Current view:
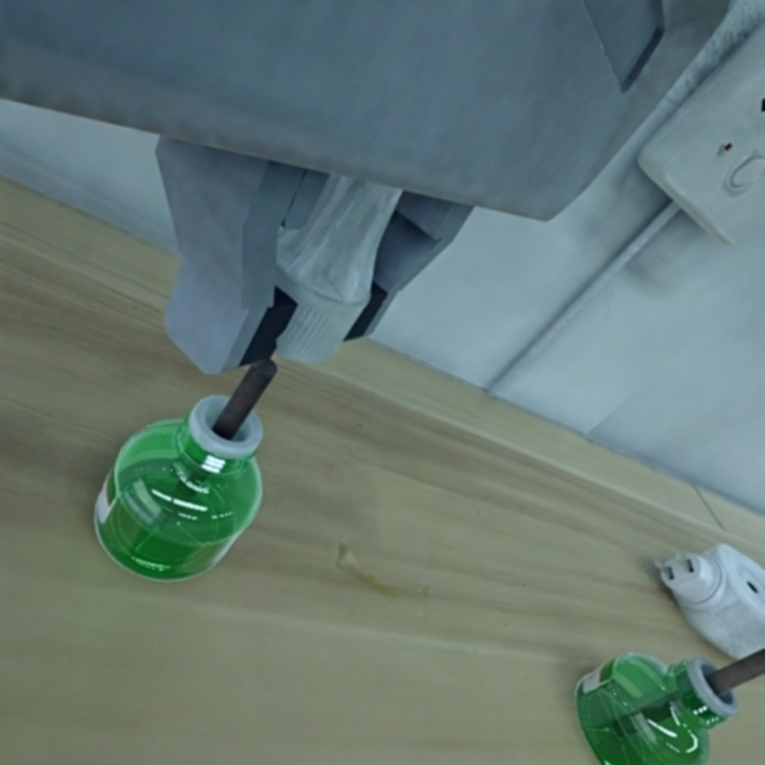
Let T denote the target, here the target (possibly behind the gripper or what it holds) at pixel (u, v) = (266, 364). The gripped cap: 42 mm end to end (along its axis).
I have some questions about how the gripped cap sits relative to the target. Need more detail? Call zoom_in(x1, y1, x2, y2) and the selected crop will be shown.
zoom_in(160, 220, 390, 450)
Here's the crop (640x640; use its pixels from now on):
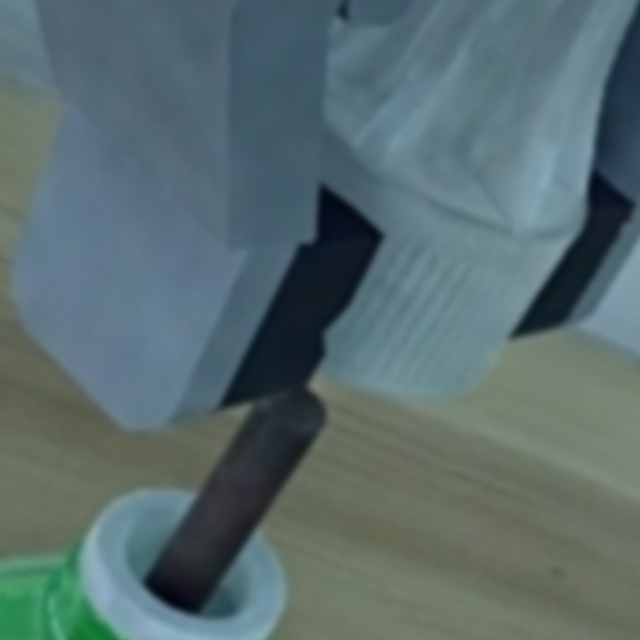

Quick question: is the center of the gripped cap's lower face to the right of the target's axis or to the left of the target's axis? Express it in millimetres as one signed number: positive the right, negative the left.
-2.2

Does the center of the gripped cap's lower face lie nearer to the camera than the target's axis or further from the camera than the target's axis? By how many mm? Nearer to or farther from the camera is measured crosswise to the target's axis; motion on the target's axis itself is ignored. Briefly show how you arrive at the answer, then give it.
Bottom at (342, 283), target at (296, 402)
Gap along the axis ≈ 18.0 mm
Pushed straight on, it lands at (251, 428)
Its miss has a component of 45.6 px nearer to the camera
Scale that way ≈ 6.3 px/mm
Offset = 45.6 / 6.3 = 7.2 mm
Answer: 7.2 mm nearer

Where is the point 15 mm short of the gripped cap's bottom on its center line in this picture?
(427, 145)

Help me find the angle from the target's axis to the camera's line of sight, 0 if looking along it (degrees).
55

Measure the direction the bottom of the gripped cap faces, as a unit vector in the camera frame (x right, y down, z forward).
[-0.55, 0.68, 0.49]

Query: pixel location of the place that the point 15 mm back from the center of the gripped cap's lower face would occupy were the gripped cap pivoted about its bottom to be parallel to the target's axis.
(428, 146)
